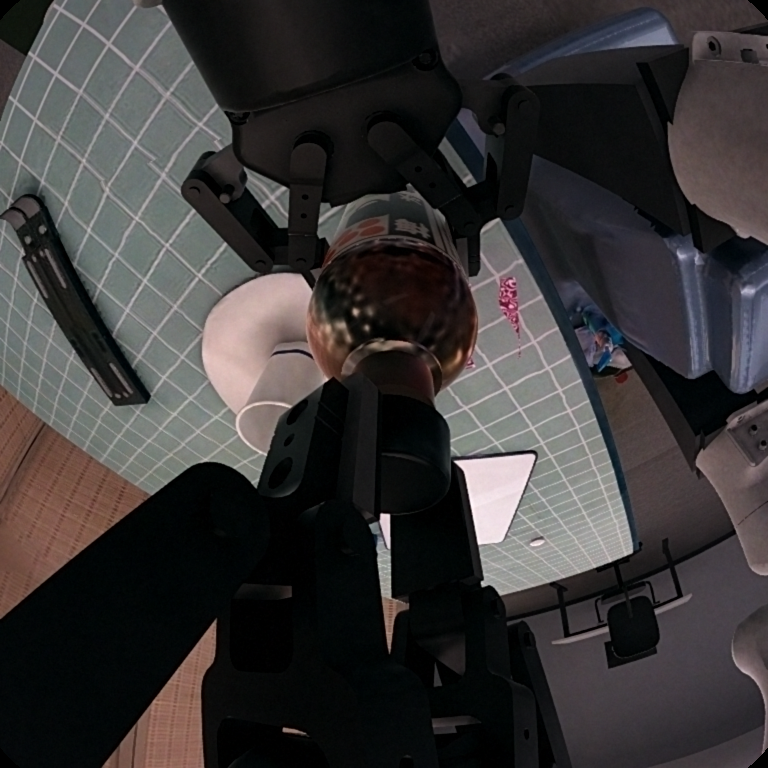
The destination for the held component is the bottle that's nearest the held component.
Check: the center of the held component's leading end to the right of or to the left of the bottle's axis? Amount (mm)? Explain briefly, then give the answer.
Leading end at (392, 435), bottle at (391, 417)
Gap along the axis ≈ 6.3 mm
Pushed straight on, it lands at (392, 417)
Its miss has a component of 1.3 px to the right
Scale that way ≈ 3.62 px/mm
Offset = 1.3 / 3.62 = 0.4 mm
Final answer: 0.4 mm right
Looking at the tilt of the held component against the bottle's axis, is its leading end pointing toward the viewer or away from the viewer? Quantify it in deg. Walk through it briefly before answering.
If it were straight, the held component would be seen about 51° from end-on
It's seen about 50° from end-on
Its rear end leans 51 - 50 = 1° toward the viewer, so its leading end points away from the viewer
Final answer: 1 deg away
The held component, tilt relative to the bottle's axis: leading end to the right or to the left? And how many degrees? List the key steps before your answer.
Leading end at (392, 435)
10 mm back along its center line: (389, 465)
If it were straight, that would be at (392, 466)
The difference has a component of 3.2 px to the left
At about 4.04 px/mm, that's 3.2 / 4.04 = 0.8 mm
Its rear end leans asin(0.8 / 10) = 5° that way, so its leading end points to the right
Final answer: 5 deg right
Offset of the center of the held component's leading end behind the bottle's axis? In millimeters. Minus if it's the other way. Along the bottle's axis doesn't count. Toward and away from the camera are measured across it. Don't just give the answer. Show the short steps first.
Leading end at (392, 435), bottle at (391, 417)
Gap along the axis ≈ 6.3 mm
Pushed straight on, it lands at (392, 417)
Its miss has a component of 0.5 px away from the viewer
Scale that way ≈ 2.4 px/mm
Offset = 0.5 / 2.4 = 0.2 mm
Final answer: 0.2
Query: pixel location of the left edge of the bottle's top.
(345, 416)
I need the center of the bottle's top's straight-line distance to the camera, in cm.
10.1 cm
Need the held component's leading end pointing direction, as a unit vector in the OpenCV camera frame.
[0.10, -0.67, 0.74]
